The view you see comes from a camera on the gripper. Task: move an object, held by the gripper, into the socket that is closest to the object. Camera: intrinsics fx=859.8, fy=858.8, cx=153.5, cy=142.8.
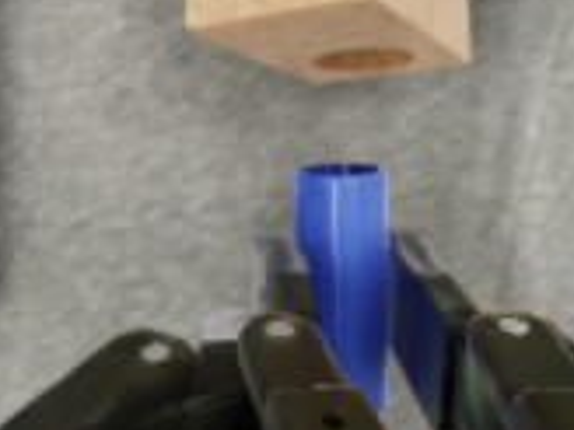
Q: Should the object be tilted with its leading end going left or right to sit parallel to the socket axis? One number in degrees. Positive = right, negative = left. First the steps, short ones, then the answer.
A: Leading end at (339, 169)
30 mm back along its center line: (342, 322)
If it were straight, that would be at (345, 330)
The difference has a component of 3.7 px left
At about 5.4 px/mm, that's 3.7 / 5.4 = 0.7 mm
Its rear end leans asin(0.7 / 30) = 1° that way, so its leading end points right
Answer: -1
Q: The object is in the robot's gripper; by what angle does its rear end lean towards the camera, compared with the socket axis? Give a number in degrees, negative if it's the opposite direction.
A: -14
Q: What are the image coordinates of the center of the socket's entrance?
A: (361, 60)
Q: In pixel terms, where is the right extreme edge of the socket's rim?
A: (415, 56)
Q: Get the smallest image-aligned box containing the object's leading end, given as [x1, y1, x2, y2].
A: [294, 163, 386, 176]
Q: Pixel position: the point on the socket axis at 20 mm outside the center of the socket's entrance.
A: (366, 165)
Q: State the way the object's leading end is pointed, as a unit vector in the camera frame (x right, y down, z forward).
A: [-0.04, -0.99, -0.11]
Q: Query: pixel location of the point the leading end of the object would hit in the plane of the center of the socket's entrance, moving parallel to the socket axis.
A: (335, 64)
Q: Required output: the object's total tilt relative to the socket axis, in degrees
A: 14 degrees
